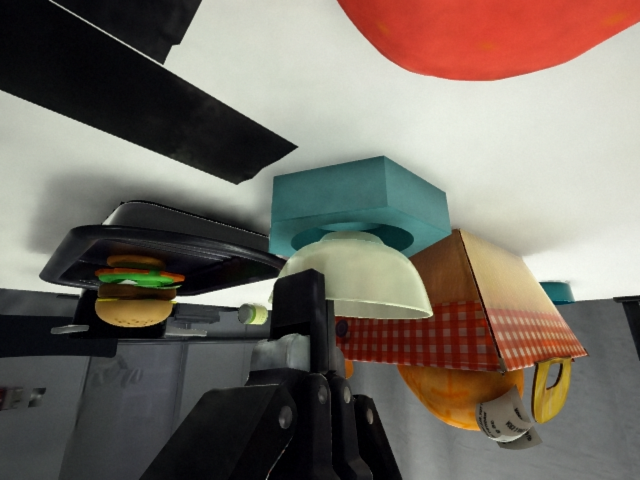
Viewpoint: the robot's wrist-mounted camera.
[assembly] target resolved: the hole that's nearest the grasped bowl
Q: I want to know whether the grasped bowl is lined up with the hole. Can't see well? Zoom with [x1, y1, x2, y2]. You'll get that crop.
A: [220, 70, 510, 360]
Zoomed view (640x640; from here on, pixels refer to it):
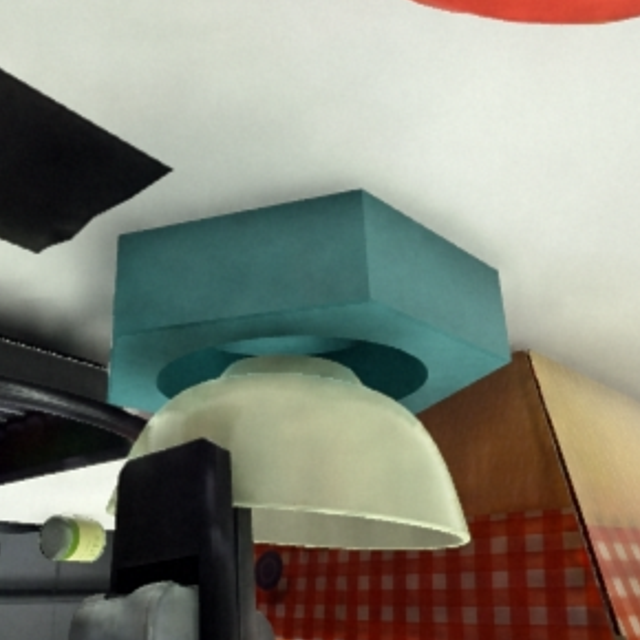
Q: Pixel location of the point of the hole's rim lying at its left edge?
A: (158, 389)
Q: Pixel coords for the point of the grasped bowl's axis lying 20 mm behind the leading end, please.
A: (286, 455)
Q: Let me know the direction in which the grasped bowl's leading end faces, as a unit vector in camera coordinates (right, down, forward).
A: [0.09, -0.95, 0.31]
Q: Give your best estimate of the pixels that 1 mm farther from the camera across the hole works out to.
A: 1.1
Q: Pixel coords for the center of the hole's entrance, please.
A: (289, 385)
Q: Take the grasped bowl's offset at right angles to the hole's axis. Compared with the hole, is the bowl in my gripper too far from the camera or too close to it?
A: It's too close to the camera.
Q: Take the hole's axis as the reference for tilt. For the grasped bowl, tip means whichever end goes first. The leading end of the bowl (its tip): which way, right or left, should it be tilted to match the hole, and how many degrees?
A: Left, 4.8°
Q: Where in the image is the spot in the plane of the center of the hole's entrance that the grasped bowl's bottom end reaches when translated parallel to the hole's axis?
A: (290, 360)
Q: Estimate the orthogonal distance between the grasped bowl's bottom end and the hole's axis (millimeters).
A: 21.4
